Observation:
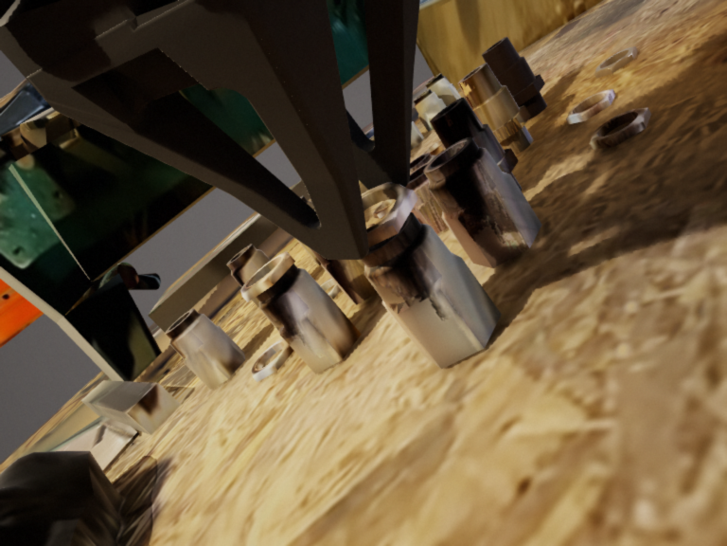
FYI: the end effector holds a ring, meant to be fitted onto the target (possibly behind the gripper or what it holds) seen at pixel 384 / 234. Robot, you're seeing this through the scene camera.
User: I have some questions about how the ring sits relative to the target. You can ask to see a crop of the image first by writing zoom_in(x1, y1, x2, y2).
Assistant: zoom_in(300, 130, 440, 270)
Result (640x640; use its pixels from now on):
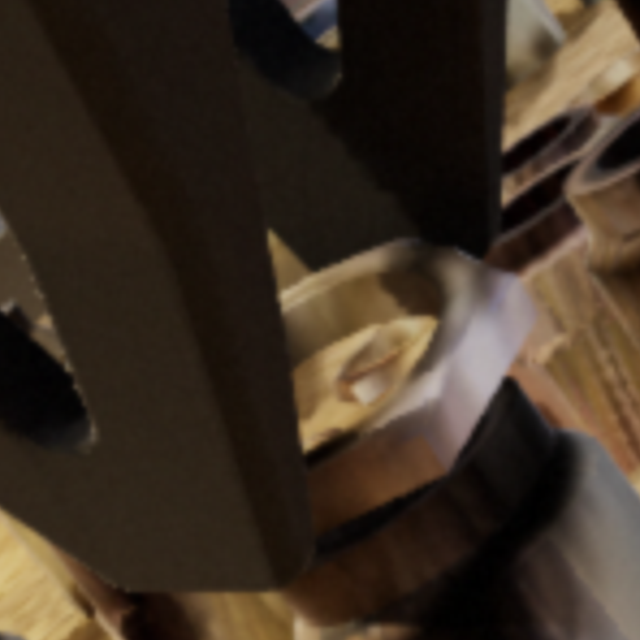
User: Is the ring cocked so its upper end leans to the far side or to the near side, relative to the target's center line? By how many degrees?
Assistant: 14.4° to the near side
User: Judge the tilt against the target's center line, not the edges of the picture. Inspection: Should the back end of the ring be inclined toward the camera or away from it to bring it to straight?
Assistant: The back end should be inclined 14.4° away from the camera.
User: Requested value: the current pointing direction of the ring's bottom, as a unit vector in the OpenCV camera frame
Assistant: [0.51, 0.68, 0.52]
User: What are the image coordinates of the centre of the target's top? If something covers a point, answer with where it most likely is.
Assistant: (386, 475)
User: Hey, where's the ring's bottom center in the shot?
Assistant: (340, 414)
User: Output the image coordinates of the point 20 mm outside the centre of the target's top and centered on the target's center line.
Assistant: (204, 233)
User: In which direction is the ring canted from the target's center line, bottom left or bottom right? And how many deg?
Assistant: 2.5° left
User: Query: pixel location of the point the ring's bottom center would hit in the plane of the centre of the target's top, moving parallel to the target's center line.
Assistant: (387, 476)
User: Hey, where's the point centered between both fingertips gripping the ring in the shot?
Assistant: (319, 410)
